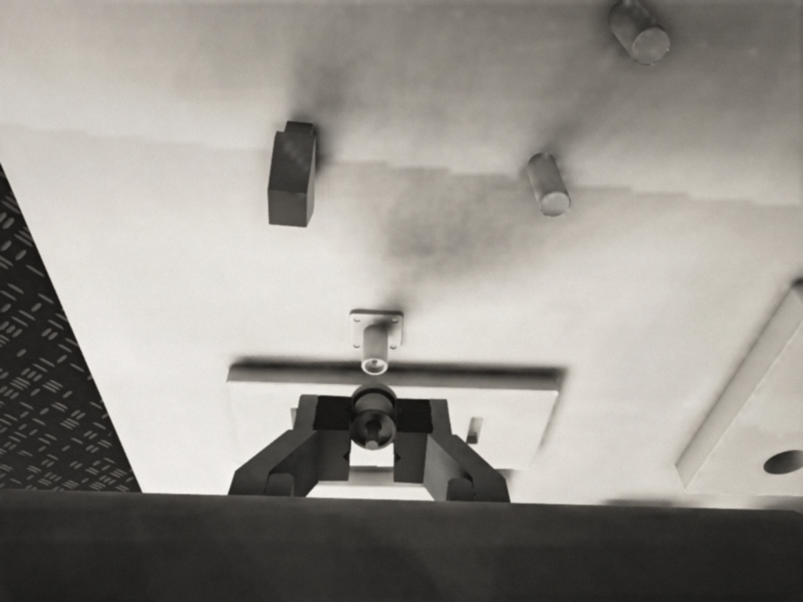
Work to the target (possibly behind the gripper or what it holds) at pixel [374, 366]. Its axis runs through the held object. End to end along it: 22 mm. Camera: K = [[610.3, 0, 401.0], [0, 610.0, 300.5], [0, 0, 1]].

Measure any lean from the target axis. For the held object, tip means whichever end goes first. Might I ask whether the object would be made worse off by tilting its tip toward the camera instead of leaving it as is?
No
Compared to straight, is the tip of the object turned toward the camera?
No
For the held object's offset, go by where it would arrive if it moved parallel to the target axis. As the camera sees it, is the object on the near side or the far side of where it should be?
the far side
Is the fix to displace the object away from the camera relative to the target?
No
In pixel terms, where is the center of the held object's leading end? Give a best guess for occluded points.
(374, 403)
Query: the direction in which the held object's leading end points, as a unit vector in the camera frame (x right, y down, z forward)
[-0.02, -0.35, 0.94]
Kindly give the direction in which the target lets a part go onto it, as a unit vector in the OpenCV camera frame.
[-0.01, -0.67, 0.74]
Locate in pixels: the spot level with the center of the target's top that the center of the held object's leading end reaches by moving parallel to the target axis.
(374, 369)
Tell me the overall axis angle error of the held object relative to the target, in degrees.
22 degrees
